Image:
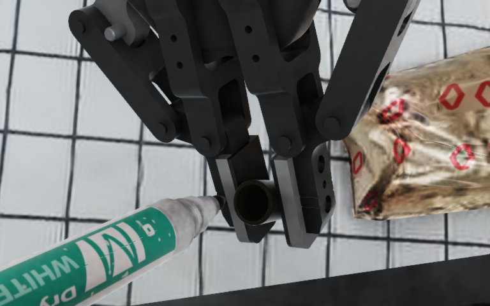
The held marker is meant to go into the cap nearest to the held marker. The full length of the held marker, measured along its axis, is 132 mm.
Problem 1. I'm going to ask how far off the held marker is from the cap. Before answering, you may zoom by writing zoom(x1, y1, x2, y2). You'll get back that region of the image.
zoom(170, 100, 320, 250)
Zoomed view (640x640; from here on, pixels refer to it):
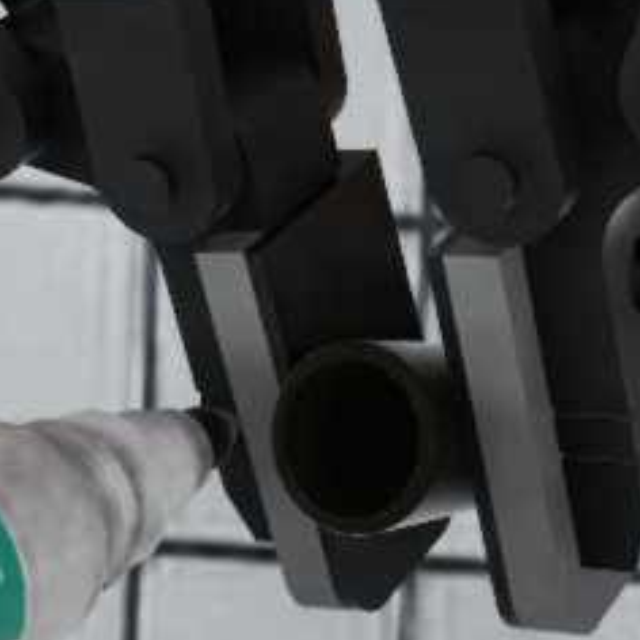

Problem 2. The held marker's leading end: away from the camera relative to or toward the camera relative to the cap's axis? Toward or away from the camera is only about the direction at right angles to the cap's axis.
toward

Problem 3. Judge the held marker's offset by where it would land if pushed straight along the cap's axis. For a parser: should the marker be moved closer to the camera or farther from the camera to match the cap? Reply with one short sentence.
It should be moved farther from the camera.

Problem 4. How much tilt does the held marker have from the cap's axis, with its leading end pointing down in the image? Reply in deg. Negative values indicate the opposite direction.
-12

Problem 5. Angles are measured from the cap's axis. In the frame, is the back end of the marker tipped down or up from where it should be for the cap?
down

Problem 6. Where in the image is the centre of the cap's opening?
(350, 438)

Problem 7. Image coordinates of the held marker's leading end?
(232, 423)

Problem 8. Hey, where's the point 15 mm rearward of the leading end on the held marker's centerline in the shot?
(120, 479)

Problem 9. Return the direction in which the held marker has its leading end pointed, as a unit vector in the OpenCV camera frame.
[0.49, -0.19, 0.85]

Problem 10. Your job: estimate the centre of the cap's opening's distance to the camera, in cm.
20.3 cm

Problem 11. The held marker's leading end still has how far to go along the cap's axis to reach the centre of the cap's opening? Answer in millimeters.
19 mm

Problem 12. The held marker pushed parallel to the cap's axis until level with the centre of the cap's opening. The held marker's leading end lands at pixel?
(360, 411)

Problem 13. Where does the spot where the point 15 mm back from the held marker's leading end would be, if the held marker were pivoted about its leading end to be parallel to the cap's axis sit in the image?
(115, 433)
